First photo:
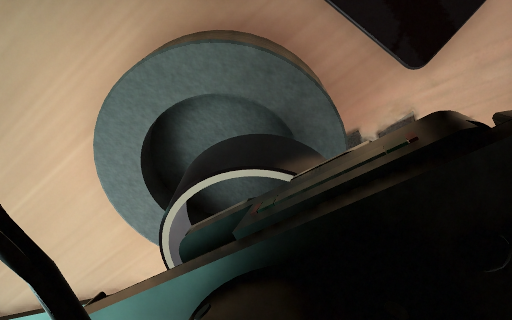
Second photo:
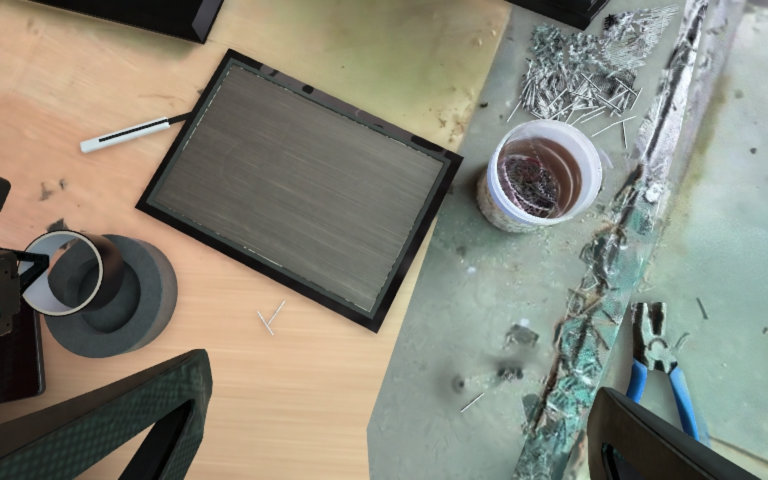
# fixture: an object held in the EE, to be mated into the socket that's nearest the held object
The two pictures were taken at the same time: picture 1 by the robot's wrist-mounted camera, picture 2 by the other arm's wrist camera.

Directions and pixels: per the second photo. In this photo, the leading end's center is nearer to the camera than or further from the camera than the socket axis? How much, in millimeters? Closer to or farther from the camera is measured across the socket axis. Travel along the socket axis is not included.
further, 8 mm

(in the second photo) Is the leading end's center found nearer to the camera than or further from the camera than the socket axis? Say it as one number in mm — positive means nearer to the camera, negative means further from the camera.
-8

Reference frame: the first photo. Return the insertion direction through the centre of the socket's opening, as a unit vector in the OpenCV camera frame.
[0.01, -0.48, 0.88]

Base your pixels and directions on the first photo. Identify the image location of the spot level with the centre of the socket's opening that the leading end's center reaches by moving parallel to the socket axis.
[261, 190]

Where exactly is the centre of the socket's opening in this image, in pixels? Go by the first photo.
[221, 171]

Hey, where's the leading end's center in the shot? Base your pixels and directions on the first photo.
[261, 211]

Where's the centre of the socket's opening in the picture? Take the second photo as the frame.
[102, 294]

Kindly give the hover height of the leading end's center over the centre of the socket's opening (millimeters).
19 mm

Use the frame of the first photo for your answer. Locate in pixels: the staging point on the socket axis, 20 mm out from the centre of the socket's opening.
[217, 192]

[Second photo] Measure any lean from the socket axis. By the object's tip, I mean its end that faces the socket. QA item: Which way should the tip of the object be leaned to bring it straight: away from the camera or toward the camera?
The tip should be leaned 2.3° toward the camera.

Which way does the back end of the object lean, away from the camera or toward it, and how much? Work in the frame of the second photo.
Toward the camera, 2.3 degrees.

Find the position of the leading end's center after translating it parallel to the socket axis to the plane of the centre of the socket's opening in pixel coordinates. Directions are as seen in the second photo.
[97, 273]

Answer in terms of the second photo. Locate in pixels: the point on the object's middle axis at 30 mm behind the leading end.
[60, 272]

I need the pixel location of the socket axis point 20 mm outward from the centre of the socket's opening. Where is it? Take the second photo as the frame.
[87, 295]

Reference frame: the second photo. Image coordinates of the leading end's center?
[83, 272]

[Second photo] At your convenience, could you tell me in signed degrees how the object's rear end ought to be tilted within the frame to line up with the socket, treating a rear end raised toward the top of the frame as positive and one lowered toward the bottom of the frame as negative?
+2.8°
